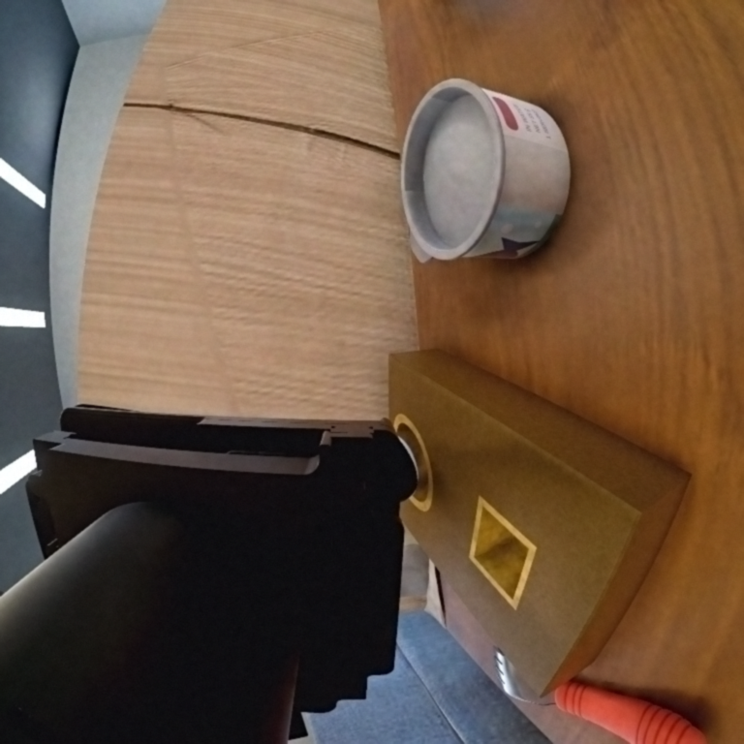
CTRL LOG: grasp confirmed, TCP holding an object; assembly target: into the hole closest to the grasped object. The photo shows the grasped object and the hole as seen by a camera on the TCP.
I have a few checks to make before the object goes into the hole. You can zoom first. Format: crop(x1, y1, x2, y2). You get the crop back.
crop(320, 400, 460, 540)
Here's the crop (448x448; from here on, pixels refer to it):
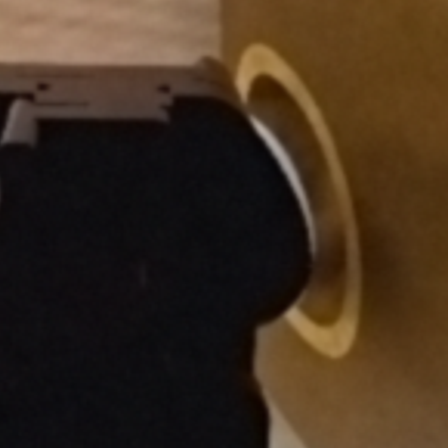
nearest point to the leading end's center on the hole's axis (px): (249, 210)
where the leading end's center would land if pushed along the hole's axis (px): (291, 198)
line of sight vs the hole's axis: 67°
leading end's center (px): (248, 208)
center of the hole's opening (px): (292, 200)
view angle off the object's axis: 49°
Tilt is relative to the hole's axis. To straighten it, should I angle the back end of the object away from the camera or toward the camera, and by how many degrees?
Away from the camera, 20 degrees
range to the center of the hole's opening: 19.3 cm
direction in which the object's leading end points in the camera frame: [0.78, -0.04, 0.63]
